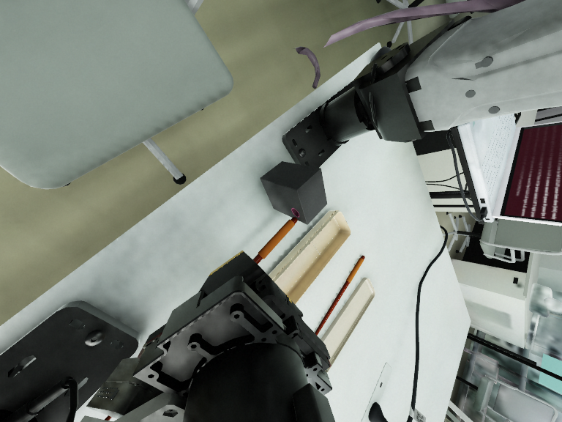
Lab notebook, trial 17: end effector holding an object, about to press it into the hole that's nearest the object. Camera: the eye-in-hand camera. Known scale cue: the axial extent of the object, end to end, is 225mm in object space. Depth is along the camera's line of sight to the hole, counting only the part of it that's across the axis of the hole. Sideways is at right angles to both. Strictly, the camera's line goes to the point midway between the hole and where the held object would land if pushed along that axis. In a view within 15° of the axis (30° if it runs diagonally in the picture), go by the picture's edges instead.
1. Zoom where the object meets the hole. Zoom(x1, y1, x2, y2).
zoom(240, 180, 340, 280)
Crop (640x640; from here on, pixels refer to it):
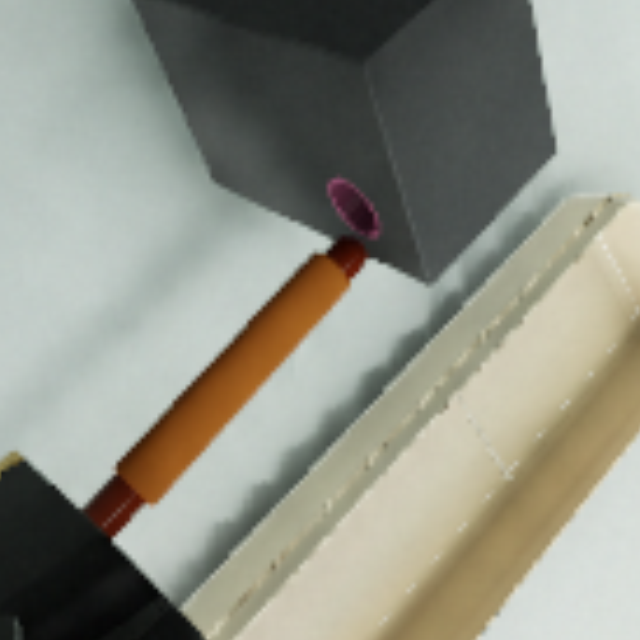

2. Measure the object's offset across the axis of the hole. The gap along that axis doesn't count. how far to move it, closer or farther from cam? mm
closer, 7 mm

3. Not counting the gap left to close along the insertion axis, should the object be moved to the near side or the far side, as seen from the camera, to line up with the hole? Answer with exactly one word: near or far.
near

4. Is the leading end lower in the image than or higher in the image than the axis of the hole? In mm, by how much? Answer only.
5 mm lower

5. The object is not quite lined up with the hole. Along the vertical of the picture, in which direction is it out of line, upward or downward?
Downward

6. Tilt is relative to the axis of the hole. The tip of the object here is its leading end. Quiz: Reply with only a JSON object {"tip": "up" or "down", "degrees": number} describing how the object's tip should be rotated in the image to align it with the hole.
{"tip": "down", "degrees": 2}

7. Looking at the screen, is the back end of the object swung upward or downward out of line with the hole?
downward

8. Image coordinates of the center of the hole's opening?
(354, 208)

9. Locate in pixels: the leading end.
(357, 244)

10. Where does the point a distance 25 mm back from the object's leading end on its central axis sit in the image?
(269, 339)

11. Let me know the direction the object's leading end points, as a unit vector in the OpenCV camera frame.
[0.66, -0.65, 0.38]

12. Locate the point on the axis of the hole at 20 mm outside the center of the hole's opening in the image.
(279, 281)

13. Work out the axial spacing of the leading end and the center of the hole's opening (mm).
1

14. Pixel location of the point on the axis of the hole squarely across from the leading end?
(350, 211)

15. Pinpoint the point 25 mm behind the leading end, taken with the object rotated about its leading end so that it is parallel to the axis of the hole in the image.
(266, 335)

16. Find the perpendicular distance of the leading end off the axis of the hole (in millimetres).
9
